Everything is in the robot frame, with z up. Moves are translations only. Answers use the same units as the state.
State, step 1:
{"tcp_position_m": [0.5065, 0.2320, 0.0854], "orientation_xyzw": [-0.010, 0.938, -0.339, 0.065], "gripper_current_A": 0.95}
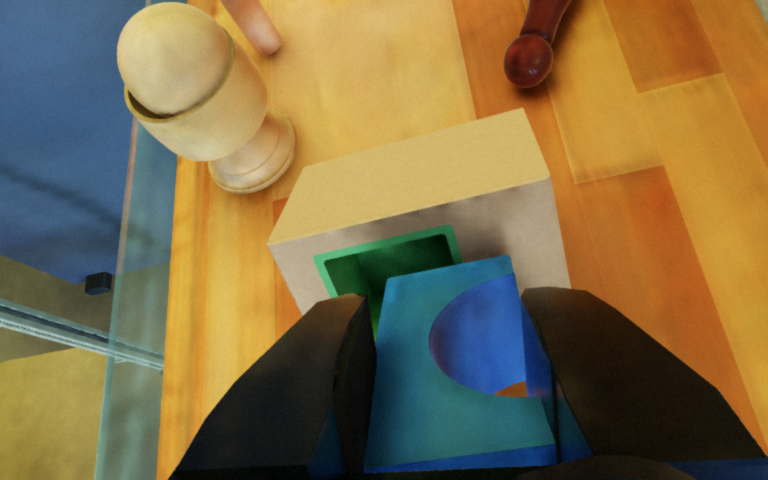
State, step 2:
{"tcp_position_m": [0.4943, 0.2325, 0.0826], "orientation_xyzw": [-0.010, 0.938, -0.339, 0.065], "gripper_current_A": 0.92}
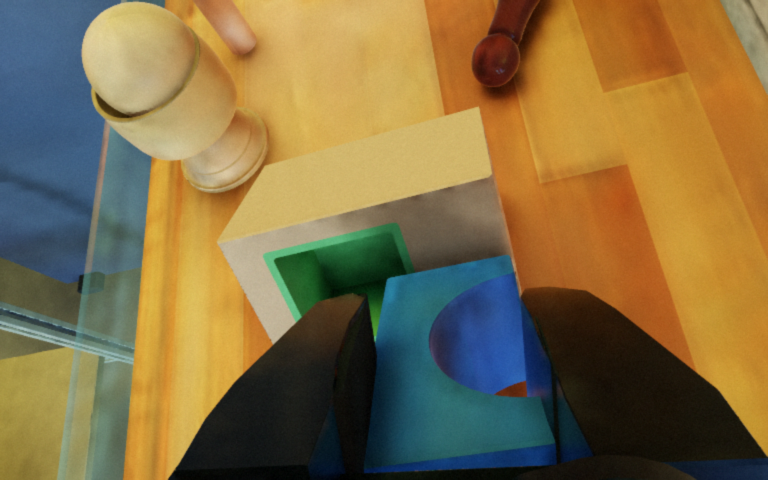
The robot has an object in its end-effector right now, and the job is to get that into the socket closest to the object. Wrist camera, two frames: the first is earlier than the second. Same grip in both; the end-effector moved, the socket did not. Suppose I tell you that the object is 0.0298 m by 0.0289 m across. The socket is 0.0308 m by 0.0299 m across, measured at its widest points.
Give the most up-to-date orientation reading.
[-0.010, 0.938, -0.339, 0.065]
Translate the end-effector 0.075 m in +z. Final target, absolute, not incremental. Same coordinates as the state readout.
[0.4943, 0.2325, 0.1576]
